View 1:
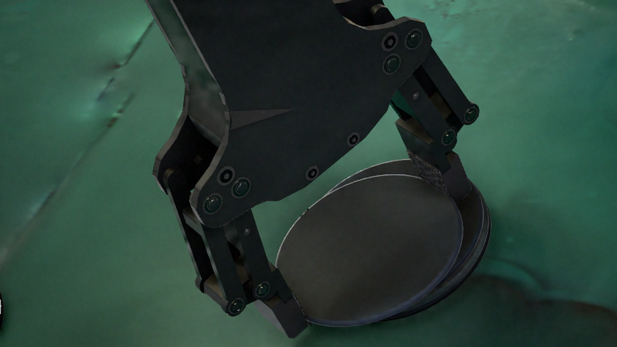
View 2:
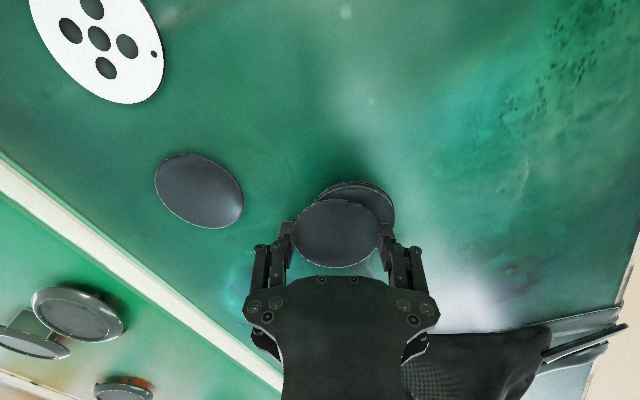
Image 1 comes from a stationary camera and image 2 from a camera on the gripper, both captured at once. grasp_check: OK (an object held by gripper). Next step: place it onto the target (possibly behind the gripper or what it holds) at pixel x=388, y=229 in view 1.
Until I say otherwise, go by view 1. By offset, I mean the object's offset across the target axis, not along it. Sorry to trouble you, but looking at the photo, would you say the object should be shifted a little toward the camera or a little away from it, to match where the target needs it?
away
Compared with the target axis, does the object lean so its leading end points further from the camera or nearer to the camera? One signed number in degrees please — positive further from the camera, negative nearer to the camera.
-1
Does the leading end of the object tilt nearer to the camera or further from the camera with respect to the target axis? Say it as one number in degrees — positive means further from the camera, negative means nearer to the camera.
-1
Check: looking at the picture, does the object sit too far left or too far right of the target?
Too far left
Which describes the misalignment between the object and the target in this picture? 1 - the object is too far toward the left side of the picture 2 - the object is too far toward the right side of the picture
1
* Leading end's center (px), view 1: (369, 251)
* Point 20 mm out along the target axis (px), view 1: (368, 189)
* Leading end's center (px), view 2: (335, 235)
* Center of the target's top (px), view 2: (351, 225)
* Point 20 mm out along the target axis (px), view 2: (353, 244)
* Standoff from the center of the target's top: 4 mm
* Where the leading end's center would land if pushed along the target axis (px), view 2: (335, 231)
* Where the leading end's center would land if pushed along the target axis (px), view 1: (373, 259)
